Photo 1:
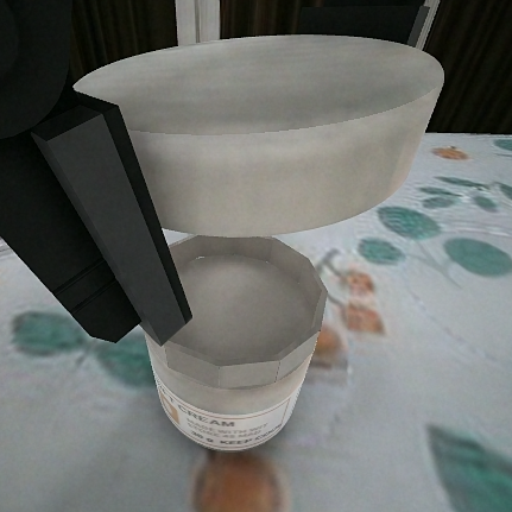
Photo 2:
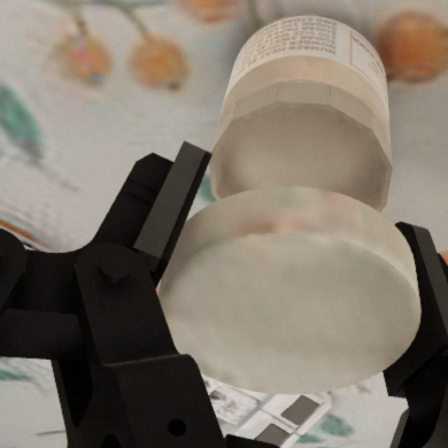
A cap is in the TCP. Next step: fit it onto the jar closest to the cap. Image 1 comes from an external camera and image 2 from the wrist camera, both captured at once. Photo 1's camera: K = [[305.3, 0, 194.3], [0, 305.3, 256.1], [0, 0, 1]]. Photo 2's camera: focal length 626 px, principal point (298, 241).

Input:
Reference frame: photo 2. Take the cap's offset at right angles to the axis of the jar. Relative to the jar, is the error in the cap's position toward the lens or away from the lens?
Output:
Toward the lens

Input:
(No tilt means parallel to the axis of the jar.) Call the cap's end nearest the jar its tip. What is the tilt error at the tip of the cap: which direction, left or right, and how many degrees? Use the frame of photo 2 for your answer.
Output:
Left, 4°
